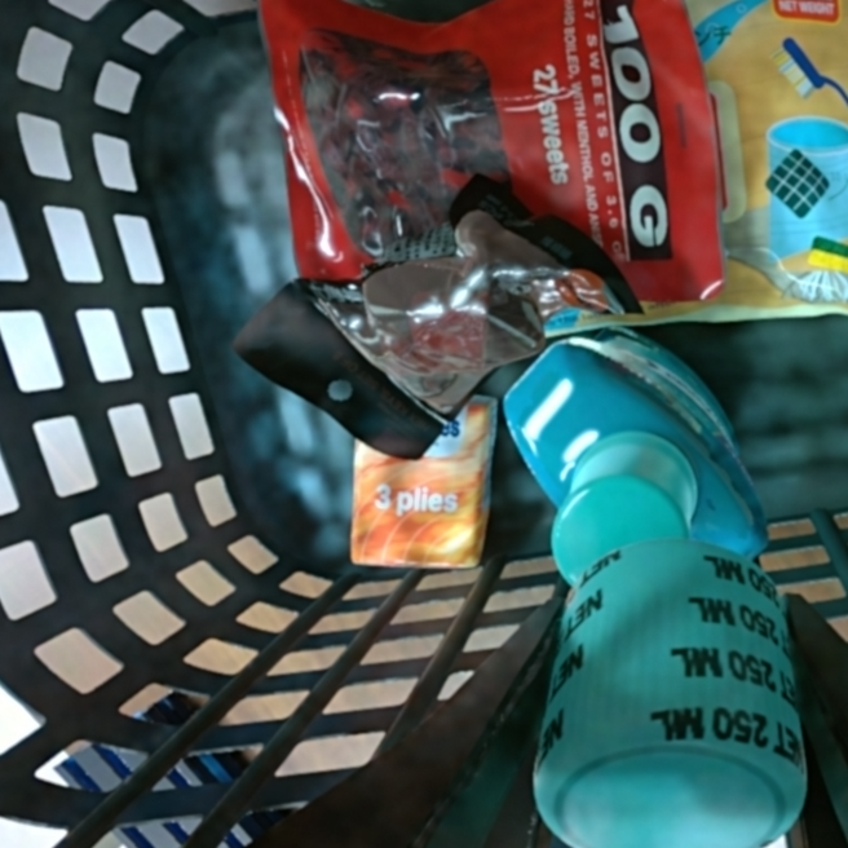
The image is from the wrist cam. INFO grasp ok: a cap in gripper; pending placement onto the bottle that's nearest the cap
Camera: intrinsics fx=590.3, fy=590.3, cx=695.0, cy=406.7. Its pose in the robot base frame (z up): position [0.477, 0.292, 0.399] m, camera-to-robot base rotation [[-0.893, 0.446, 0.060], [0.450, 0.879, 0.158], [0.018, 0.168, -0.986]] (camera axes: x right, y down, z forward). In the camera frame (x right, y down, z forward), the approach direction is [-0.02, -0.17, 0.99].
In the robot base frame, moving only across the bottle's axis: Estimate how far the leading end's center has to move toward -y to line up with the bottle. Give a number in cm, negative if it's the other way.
1.0

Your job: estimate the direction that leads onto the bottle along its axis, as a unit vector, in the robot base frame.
[0.00, 0.00, -1.00]

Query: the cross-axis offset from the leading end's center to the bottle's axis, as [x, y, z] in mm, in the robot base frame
[6.0, -9.7, 0.0]

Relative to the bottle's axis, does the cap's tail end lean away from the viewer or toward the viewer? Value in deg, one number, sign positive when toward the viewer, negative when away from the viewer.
-20

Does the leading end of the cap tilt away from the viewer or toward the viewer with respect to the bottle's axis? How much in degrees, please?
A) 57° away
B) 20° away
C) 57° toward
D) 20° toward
D

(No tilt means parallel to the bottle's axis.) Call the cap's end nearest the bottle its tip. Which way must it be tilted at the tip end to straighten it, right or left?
right

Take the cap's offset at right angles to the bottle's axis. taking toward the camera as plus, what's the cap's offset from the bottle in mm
-4 mm
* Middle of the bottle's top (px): (620, 544)
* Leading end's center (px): (674, 613)
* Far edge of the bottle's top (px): (611, 607)
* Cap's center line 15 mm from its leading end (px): (672, 704)
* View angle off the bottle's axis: 23°
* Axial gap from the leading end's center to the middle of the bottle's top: 1.3 cm
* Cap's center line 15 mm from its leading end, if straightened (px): (673, 673)
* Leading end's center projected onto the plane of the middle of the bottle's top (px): (676, 575)
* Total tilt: 20°
